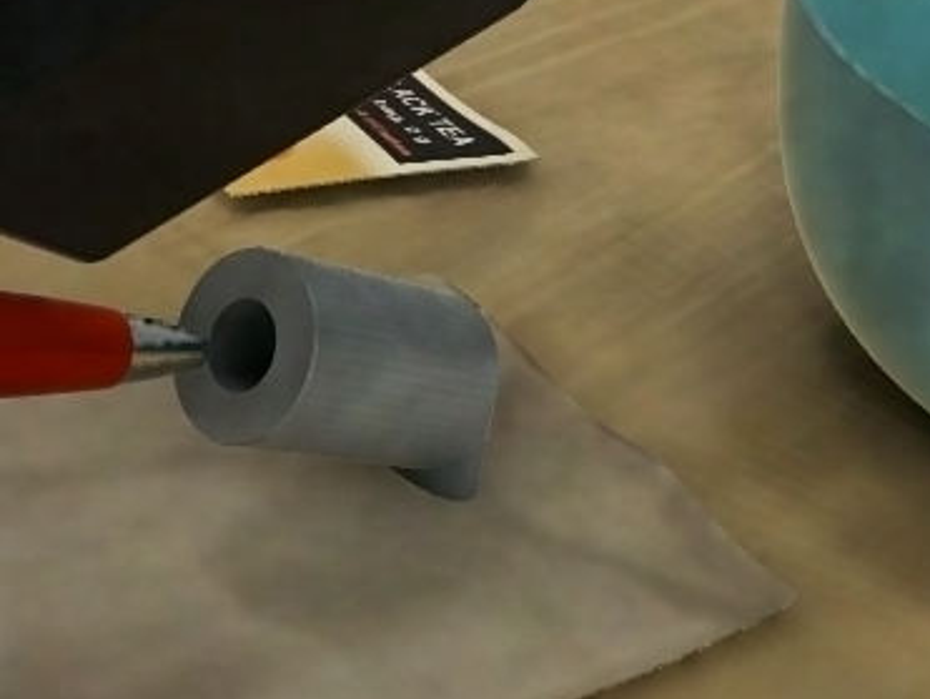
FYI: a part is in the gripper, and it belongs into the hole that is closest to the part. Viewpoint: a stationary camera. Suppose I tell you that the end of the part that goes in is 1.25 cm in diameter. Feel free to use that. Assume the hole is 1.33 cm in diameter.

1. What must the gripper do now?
Swing the part's rear end 6 deg up in the image, pivoting on its leading end. Shift the part 2 mm up in the image and 6 mm farther from the camera. Then guide it straight in.
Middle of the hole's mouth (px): (241, 345)
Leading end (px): (201, 351)
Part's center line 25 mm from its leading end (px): (40, 345)
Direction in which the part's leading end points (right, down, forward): [0.60, 0.06, 0.80]
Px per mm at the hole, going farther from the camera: 5.0
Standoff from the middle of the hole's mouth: 12 mm
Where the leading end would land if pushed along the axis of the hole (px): (269, 363)
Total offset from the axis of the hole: 6 mm
